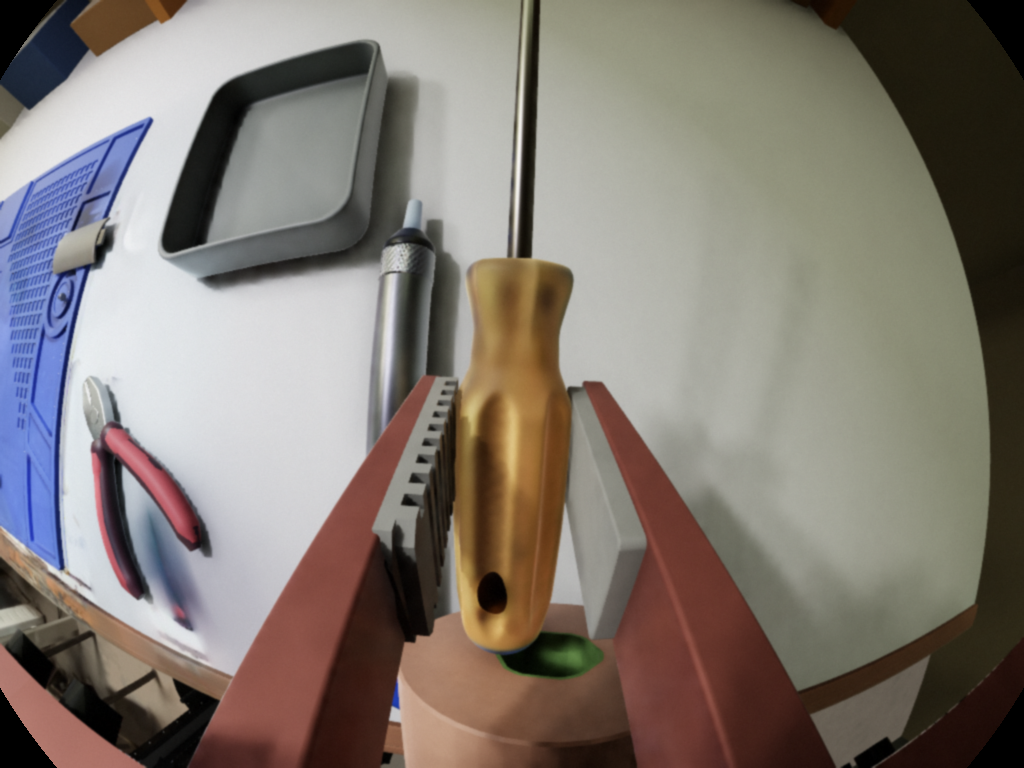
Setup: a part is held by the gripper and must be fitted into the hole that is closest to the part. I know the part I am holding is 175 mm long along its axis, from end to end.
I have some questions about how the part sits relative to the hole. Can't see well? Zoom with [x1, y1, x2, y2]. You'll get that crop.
[220, 300, 670, 750]
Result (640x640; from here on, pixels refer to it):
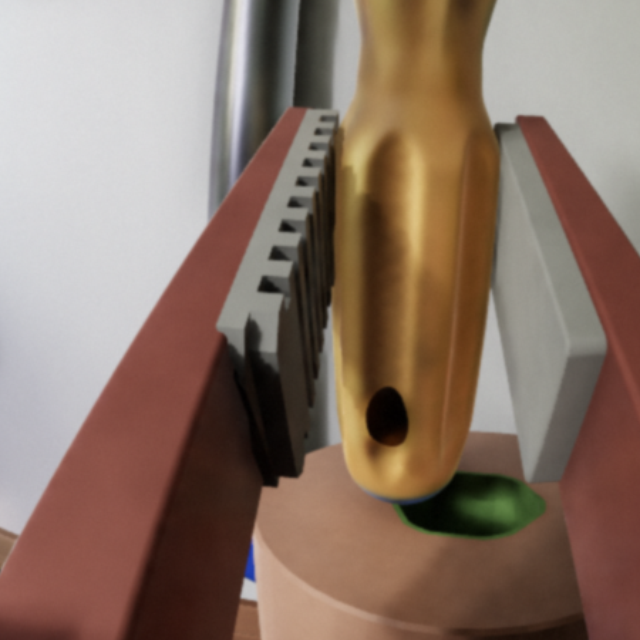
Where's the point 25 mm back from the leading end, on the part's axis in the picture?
(407, 349)
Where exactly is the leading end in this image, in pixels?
(400, 481)
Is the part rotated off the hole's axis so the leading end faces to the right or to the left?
left
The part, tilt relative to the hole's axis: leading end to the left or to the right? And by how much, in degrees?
2° left
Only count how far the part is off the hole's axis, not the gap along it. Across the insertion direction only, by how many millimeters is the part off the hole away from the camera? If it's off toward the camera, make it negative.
+2.6 mm
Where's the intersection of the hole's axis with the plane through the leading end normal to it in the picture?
(467, 490)
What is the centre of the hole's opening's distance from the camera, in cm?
9.5 cm
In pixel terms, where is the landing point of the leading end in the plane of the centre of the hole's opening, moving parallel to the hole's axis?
(400, 491)
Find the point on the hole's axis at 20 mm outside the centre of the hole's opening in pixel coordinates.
(473, 382)
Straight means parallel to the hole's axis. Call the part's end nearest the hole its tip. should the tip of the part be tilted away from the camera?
no
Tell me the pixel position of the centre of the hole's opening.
(467, 501)
